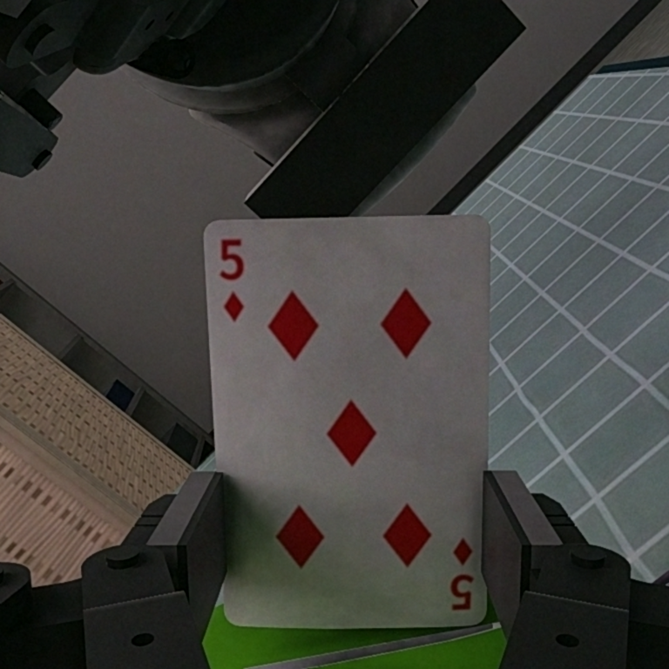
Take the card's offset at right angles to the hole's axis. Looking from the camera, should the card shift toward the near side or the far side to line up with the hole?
Near side
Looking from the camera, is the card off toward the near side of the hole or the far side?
Far side
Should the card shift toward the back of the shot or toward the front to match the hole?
Toward the front
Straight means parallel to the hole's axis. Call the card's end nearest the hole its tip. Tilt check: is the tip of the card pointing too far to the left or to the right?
left
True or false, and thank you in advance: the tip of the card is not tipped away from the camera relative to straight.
False
